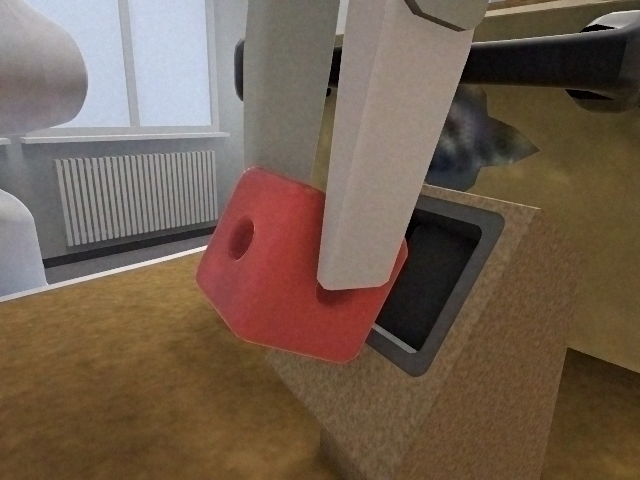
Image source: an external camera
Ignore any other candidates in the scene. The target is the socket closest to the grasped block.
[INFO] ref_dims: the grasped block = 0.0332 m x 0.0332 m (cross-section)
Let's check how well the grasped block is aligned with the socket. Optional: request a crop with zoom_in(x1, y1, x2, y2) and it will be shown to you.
zoom_in(190, 130, 540, 480)
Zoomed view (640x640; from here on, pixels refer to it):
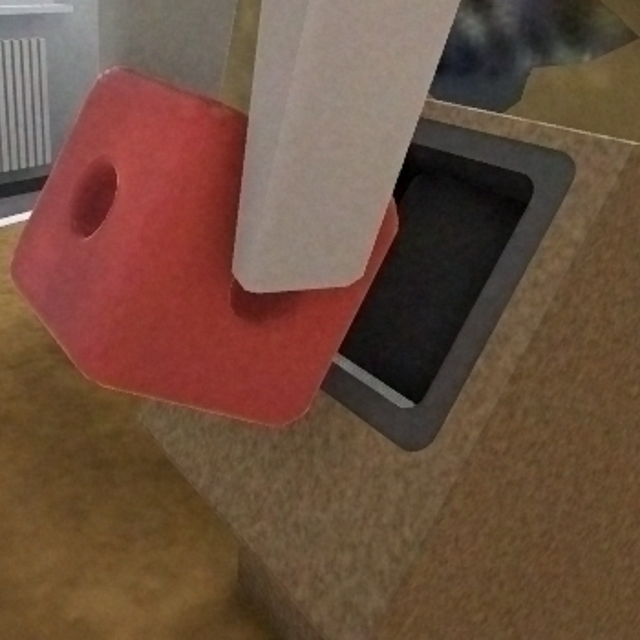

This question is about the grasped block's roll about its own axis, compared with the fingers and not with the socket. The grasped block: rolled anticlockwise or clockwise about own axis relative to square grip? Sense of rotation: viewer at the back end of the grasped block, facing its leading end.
clockwise

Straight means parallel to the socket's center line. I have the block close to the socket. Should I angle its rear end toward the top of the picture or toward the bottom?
Top

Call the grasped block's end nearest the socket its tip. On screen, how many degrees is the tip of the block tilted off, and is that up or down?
5°, up

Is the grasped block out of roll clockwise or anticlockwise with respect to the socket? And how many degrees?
clockwise, 2 degrees

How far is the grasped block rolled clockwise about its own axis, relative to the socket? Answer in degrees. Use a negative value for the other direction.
2

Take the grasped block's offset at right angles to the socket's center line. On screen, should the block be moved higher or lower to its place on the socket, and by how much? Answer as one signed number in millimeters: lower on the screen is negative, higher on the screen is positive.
+10.4 mm

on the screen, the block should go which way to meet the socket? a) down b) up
b

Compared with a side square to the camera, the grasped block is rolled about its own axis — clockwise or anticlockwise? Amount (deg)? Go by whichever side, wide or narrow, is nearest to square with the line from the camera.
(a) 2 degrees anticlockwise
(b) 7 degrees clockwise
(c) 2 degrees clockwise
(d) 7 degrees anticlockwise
b
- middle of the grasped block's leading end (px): [287, 277]
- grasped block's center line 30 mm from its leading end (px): [113, 208]
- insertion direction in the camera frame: [0.71, 0.41, 0.58]
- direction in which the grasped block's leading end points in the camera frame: [0.74, 0.34, 0.59]
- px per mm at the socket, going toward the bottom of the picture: 6.4
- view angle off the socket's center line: 44 degrees
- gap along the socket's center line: 16.0 mm
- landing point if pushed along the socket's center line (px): [356, 314]
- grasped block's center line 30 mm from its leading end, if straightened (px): [121, 189]
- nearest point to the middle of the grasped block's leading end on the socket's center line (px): [321, 213]
